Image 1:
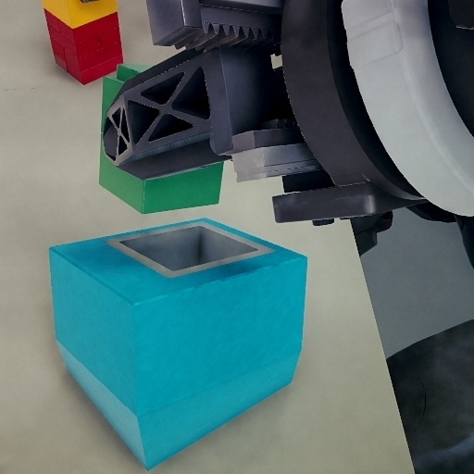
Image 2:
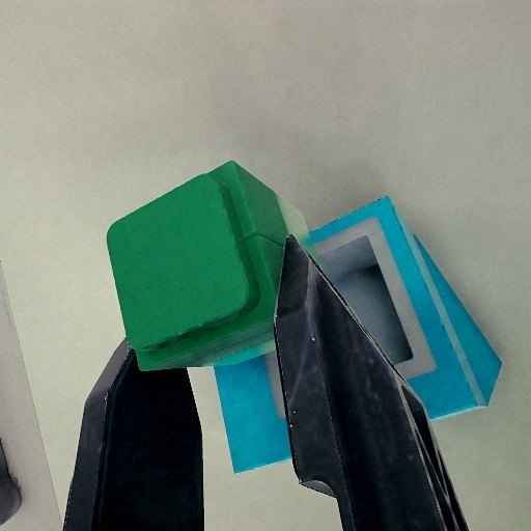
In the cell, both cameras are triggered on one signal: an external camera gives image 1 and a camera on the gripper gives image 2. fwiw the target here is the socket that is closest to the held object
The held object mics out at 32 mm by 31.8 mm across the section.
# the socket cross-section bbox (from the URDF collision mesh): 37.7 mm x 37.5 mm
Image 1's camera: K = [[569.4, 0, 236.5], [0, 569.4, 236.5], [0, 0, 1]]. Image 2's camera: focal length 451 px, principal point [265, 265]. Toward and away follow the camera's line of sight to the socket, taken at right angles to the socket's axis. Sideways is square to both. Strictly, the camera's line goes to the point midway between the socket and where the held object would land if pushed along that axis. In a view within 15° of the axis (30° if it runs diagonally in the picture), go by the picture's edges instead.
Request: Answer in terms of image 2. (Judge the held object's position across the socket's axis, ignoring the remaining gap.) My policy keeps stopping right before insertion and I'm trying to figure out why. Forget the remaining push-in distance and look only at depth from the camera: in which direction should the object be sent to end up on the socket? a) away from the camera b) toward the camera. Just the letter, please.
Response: b
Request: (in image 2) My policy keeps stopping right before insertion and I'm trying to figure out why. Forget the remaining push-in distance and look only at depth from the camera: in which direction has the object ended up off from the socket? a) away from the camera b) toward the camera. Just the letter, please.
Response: a
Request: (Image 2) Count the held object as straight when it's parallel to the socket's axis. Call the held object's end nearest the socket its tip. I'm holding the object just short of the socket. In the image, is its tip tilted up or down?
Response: Up
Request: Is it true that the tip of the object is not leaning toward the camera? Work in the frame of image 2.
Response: Yes
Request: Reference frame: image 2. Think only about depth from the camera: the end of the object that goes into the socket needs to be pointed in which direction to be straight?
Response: Toward the camera
